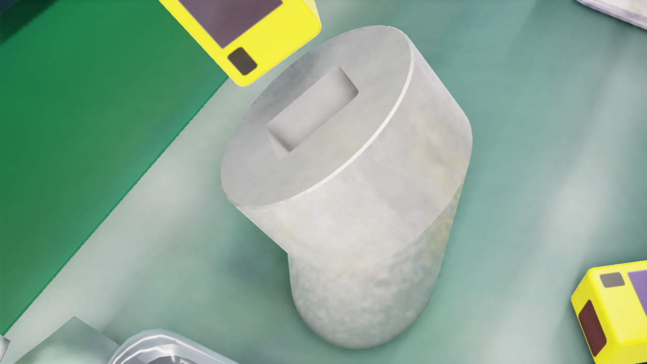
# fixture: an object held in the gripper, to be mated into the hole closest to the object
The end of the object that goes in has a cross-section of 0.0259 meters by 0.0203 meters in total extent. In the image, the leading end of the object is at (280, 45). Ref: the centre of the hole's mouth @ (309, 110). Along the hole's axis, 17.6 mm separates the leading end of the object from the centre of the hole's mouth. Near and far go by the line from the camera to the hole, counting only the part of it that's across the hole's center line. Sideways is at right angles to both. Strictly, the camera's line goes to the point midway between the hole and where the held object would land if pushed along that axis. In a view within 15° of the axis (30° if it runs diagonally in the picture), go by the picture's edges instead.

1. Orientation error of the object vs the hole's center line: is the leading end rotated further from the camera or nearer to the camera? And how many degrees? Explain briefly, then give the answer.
If it were straight, the object would be seen about 68° from end-on
It's seen about 69° from end-on
Its rear end leans 69 - 68 = 1° further from the camera, so its leading end points nearer to the camera
=> 1° nearer

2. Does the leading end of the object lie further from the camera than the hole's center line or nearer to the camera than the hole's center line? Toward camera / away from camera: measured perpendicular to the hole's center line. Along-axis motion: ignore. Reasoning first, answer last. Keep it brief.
Leading end at (280, 45), hole at (309, 110)
Gap along the axis ≈ 17.6 mm
Pushed straight in, it lands at (322, 92)
Its miss has a component of 5.4 px further from the camera
Scale that way ≈ 1.71 px/mm
Offset = 5.4 / 1.71 = 3.2 mm
=> Further

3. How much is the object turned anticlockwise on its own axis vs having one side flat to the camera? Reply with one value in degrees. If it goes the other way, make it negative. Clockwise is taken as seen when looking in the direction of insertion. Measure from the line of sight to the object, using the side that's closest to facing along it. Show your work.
Across its leading end, its midline runs from (242, 74) to (321, 15)
Square to the camera, that would run from (243, 78) to (318, 12)
So it's rolled about 12° clockwise
=> -12

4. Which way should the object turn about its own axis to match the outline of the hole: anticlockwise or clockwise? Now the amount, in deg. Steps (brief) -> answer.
Across its leading end, its midline runs from (242, 74) to (321, 15)
Matched to the hole, that would run from (242, 77) to (319, 13)
So it's rolled about 9° clockwise
=> 9° anticlockwise
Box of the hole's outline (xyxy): [264, 63, 360, 161]
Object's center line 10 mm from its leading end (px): (255, 16)
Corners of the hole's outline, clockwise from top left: (264, 126), (338, 63), (360, 93), (278, 161)
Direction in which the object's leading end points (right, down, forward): [0.58, 0.63, 0.52]
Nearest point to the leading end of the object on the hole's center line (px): (267, 64)
